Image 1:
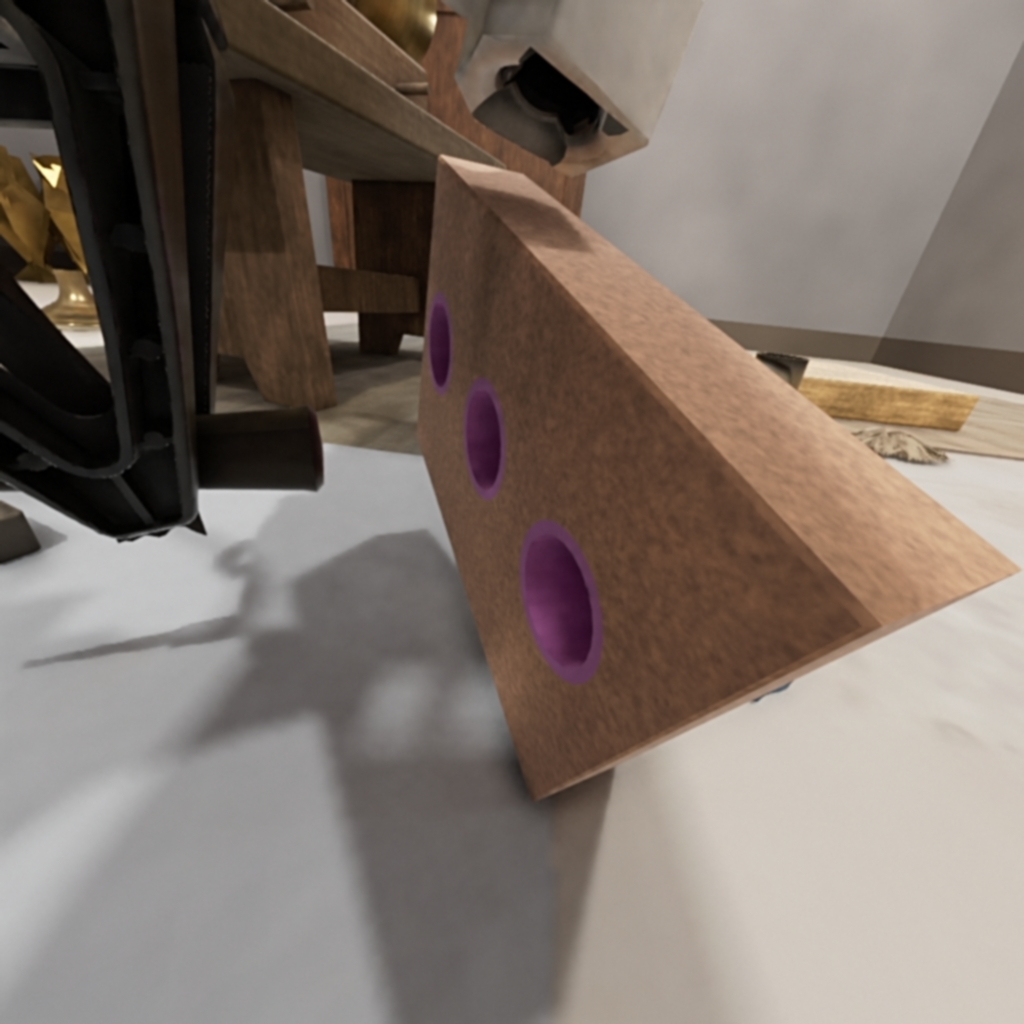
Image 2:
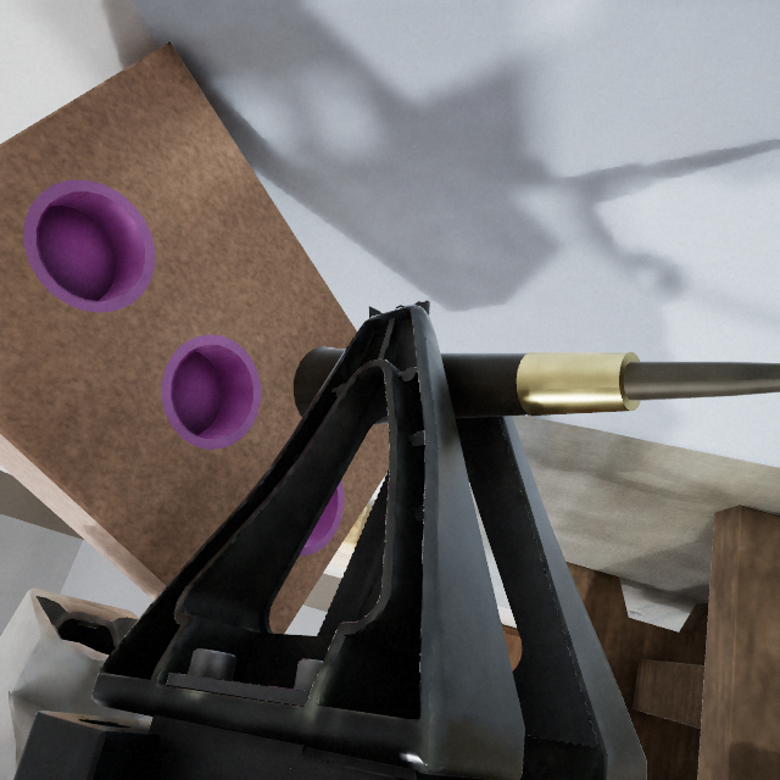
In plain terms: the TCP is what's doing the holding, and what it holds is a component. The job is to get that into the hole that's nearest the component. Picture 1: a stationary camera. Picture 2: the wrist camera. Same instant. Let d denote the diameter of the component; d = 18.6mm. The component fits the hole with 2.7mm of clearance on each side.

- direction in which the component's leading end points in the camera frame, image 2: [-0.73, 0.02, 0.68]
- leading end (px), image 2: (320, 388)
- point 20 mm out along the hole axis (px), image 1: (396, 444)
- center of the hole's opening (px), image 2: (214, 391)
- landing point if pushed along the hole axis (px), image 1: (475, 441)
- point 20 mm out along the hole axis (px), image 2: (262, 389)
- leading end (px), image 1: (323, 448)

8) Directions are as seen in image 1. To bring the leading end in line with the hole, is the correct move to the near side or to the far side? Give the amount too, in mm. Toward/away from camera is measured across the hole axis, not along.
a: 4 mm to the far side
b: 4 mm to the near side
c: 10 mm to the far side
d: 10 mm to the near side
b

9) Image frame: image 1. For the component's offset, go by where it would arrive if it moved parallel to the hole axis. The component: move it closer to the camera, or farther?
Closer

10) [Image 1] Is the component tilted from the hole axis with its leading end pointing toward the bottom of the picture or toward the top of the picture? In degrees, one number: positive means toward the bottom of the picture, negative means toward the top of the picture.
0.7
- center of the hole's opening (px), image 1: (481, 440)
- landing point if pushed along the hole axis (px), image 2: (229, 392)
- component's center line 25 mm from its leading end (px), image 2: (403, 386)
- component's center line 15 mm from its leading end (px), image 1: (242, 451)
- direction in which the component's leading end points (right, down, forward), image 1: [0.91, -0.10, 0.40]

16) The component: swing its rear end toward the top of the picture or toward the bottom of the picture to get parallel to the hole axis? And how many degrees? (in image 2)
0.6° up

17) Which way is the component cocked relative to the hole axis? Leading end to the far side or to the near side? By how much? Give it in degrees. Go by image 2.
0.7° to the far side
